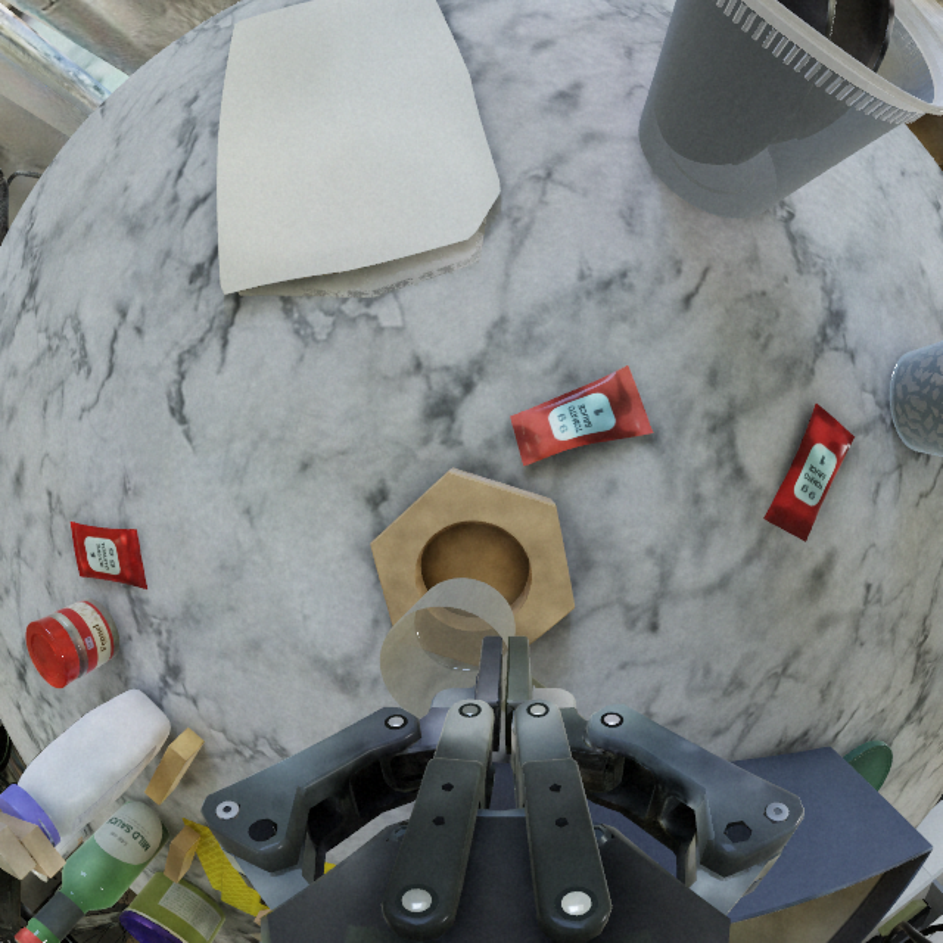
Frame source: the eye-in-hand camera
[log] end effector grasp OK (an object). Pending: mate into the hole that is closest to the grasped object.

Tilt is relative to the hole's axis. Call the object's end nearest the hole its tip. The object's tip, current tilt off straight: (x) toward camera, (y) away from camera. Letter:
y
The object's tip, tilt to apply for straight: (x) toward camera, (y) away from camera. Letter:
x
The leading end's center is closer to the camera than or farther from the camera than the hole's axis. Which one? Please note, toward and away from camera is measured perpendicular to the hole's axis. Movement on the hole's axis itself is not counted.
Farther
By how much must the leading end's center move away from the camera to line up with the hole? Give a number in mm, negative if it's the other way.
-21
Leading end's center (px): (464, 625)
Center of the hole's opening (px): (473, 578)
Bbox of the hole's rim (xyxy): [415, 521, 531, 630]
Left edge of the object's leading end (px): (416, 615)
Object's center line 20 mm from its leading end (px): (457, 641)
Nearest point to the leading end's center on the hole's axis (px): (472, 579)
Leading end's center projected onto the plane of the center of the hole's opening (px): (465, 622)
